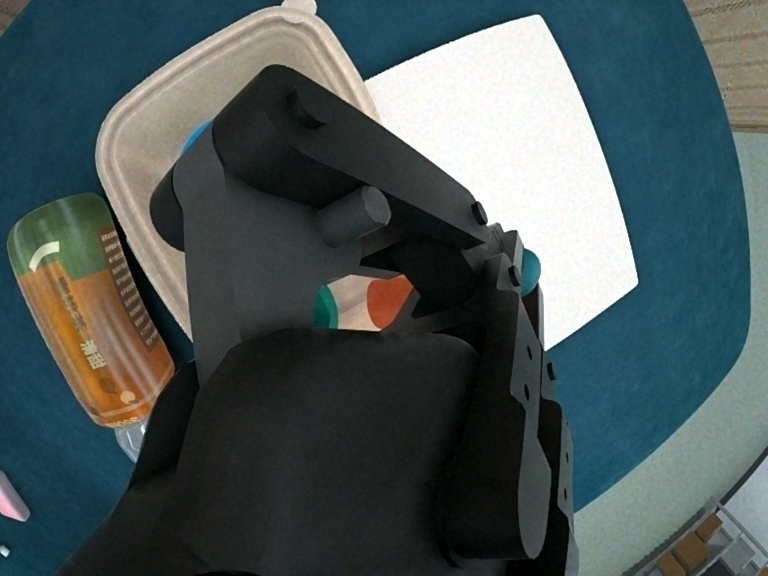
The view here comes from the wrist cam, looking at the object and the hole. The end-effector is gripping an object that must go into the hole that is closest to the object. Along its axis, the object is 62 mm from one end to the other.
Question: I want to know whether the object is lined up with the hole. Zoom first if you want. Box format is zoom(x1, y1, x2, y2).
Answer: zoom(140, 130, 500, 490)
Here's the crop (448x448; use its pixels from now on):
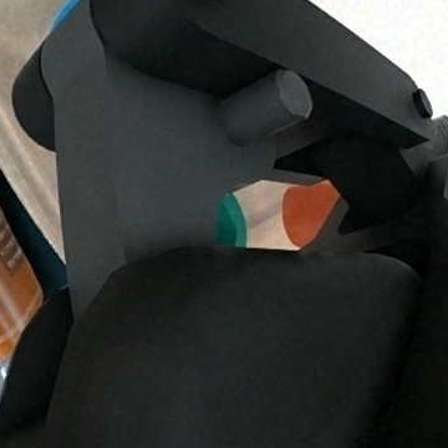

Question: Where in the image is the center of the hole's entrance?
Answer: (217, 227)

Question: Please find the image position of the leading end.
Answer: (296, 217)

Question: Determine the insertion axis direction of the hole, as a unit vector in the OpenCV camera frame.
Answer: [-0.86, 0.19, 0.46]

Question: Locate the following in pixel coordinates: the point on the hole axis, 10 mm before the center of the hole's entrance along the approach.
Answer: (240, 222)

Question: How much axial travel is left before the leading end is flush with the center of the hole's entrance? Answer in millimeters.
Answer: 31.0 mm

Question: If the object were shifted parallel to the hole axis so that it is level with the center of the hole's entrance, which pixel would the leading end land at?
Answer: (218, 232)

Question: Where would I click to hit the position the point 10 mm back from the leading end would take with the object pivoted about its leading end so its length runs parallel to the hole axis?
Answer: (325, 211)

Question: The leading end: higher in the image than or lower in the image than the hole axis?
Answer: Lower

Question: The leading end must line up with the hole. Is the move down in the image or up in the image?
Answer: Up
